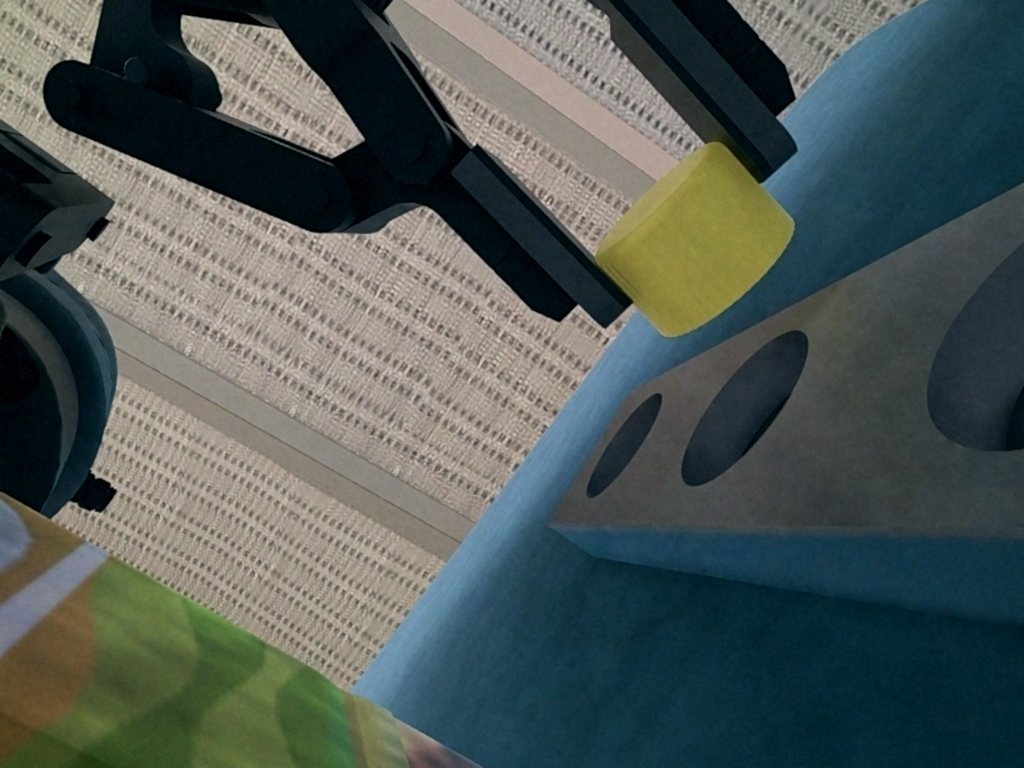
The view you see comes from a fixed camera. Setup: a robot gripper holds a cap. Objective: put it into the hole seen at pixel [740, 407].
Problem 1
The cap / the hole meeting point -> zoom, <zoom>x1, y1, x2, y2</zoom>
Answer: <zoom>564, 130, 1024, 590</zoom>
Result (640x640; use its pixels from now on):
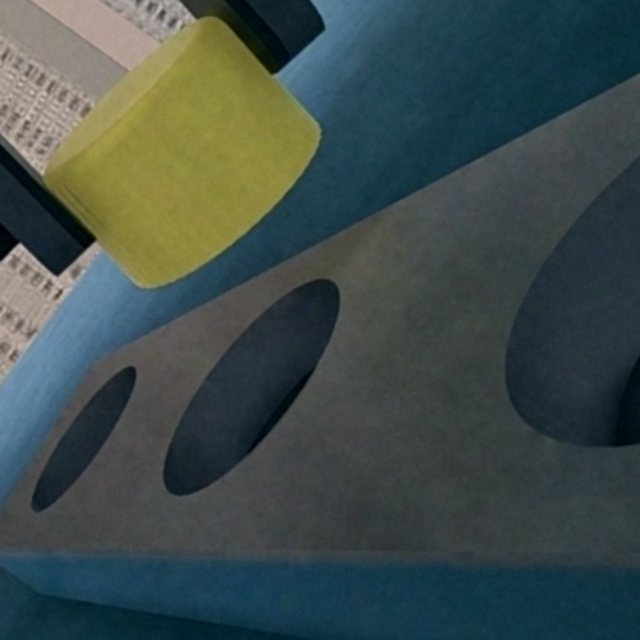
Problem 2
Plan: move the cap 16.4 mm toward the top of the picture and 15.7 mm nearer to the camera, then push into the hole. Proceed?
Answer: Not yet. That move goes the wrong way. Tilt the cap's rear end 10.4° toward the bottom of the picture and 5.8° further from the camera, pivoting on its leading end. Move the cap 16.4 mm toward the bottom of the picture and 15.7 mm nearer to the camera. Then slide it straight in.
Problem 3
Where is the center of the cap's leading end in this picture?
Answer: (223,206)
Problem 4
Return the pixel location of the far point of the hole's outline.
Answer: (220,358)
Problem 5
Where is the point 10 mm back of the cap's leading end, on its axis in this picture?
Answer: (172,152)
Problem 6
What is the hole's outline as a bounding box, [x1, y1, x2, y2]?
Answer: [163, 278, 340, 496]
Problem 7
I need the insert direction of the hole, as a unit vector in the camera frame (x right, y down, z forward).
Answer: [0.82, 0.57, 0.04]
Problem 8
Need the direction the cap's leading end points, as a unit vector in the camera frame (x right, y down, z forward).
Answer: [0.71, 0.68, 0.17]
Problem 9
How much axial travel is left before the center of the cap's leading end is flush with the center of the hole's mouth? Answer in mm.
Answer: 12.1 mm
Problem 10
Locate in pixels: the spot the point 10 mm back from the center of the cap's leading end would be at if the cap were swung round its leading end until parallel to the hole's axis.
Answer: (161,162)
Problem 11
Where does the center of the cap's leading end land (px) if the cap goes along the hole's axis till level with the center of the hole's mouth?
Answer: (298,259)
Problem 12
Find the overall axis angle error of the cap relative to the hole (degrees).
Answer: 11.9
